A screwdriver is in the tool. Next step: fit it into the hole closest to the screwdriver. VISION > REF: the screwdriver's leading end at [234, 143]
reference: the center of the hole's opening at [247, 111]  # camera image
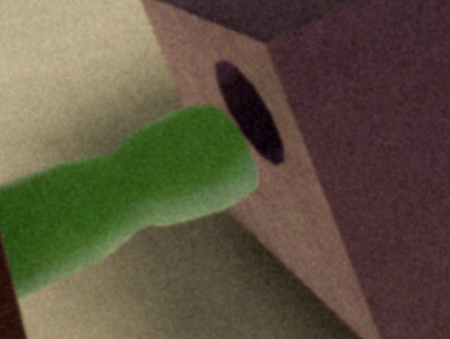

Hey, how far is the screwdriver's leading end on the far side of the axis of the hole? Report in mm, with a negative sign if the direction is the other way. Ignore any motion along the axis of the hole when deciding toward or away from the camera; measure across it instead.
-10.6
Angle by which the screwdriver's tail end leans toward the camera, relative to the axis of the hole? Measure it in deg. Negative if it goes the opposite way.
0
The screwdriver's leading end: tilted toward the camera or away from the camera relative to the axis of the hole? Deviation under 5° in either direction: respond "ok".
ok
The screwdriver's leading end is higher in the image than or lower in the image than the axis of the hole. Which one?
lower
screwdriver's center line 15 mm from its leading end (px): [89, 205]
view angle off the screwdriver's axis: 75°
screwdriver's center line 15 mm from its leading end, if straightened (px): [90, 206]
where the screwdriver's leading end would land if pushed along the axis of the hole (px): [291, 118]
